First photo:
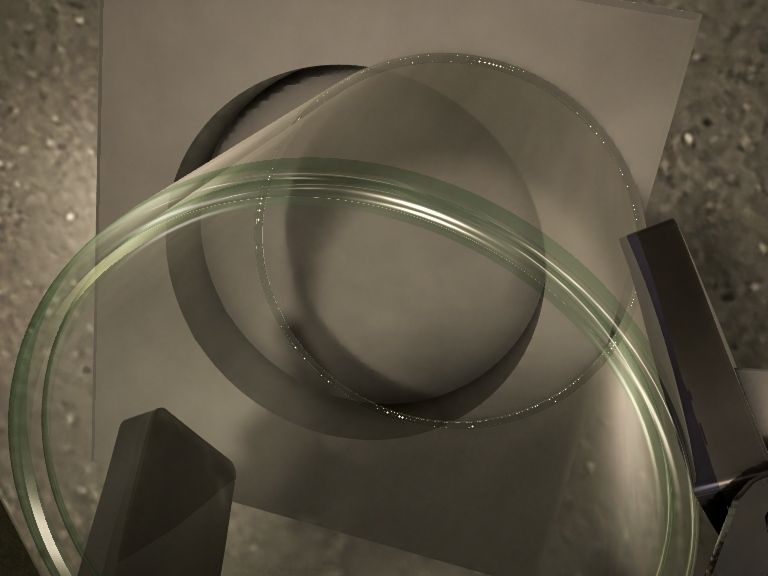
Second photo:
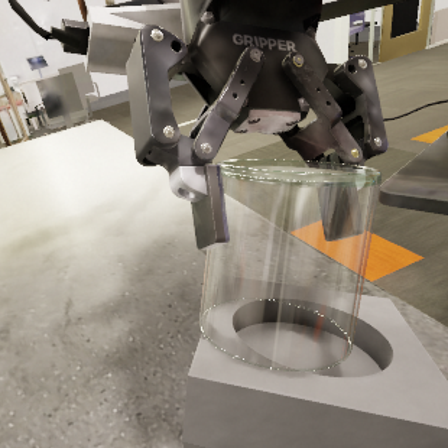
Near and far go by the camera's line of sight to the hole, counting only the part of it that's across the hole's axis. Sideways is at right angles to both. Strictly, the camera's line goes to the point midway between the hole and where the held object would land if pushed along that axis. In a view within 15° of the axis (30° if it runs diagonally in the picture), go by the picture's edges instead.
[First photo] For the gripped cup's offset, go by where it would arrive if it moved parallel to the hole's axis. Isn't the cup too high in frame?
Yes

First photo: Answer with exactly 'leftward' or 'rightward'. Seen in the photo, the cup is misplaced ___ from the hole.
rightward

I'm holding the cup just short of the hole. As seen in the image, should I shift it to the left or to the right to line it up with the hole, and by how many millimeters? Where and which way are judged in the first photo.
To the left, 21.1 mm
